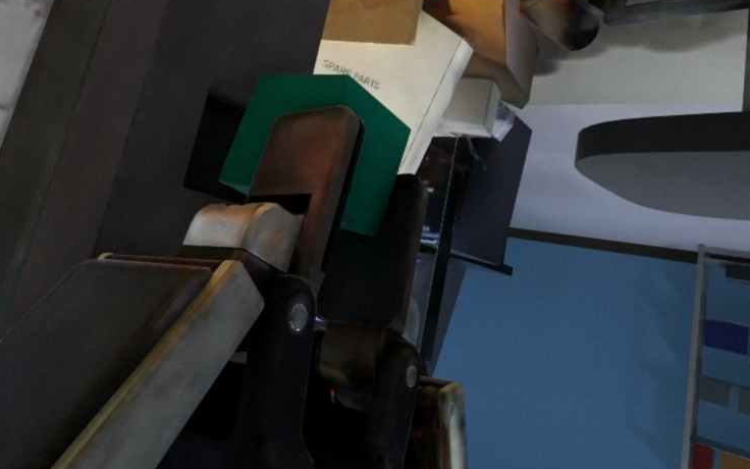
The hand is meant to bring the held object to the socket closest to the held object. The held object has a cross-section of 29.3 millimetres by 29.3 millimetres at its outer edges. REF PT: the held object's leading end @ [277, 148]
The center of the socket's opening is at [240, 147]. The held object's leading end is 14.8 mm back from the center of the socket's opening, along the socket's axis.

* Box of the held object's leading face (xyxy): [216, 72, 327, 217]
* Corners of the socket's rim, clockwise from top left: [212, 75], [289, 114], [265, 212], [182, 186]
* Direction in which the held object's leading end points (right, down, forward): [-0.74, -0.10, 0.66]
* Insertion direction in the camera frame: [-0.76, -0.03, 0.65]
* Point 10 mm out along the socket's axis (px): [264, 148]
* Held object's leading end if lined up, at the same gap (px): [277, 148]
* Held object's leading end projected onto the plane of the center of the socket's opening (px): [240, 146]
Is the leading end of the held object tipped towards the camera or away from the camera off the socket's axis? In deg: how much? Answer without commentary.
Away, 1°
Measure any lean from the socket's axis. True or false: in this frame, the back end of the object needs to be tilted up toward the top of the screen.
True
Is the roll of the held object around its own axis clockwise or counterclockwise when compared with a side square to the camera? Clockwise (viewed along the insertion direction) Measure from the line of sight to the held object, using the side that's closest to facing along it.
Clockwise
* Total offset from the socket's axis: 0 mm
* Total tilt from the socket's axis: 4°
